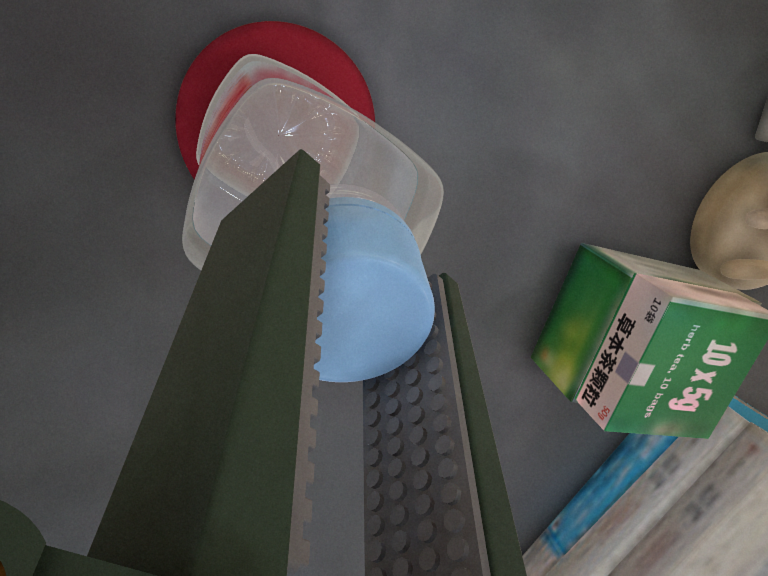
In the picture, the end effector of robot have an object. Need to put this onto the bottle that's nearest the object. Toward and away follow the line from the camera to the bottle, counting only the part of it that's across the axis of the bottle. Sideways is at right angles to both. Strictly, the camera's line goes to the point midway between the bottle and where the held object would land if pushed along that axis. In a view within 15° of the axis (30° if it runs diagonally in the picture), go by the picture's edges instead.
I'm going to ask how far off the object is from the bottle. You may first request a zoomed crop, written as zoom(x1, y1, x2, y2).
zoom(180, 130, 500, 450)
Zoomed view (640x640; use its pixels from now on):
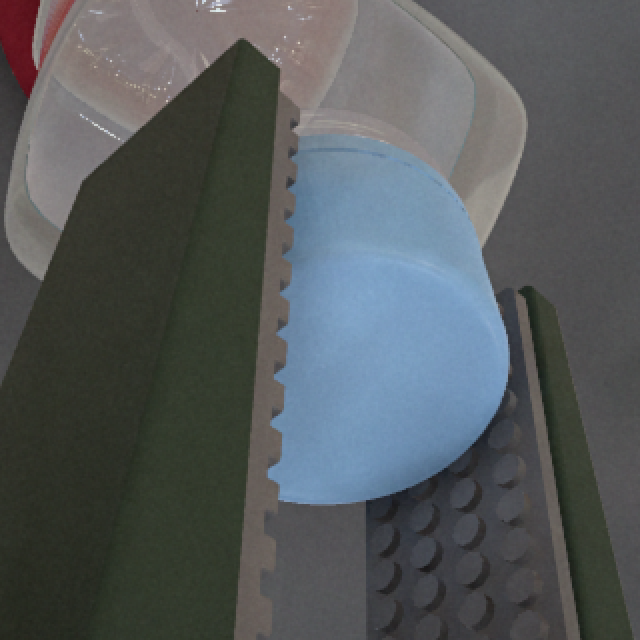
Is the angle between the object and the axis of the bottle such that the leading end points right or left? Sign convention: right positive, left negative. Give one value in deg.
+10
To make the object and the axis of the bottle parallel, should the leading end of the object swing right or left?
left
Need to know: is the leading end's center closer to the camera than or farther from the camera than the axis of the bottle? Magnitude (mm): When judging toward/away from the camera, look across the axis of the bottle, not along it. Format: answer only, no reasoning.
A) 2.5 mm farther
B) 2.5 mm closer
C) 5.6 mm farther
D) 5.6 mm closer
B
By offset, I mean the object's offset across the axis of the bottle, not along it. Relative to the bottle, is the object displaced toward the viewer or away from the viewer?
Toward the viewer
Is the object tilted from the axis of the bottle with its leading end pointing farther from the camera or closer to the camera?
closer
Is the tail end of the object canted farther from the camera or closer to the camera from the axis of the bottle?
farther
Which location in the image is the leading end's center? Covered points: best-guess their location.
(323, 269)
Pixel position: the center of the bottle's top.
(317, 262)
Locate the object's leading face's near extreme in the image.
(258, 145)
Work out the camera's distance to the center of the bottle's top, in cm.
12.3 cm
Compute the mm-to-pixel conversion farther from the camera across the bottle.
8.4
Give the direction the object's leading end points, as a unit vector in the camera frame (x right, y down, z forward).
[-0.15, -0.61, 0.78]
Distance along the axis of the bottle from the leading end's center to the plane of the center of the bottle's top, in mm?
7.3 mm
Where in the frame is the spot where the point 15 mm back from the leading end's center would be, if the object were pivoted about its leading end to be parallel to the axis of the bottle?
(355, 333)
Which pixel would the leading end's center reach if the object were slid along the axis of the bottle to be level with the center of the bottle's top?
(310, 242)
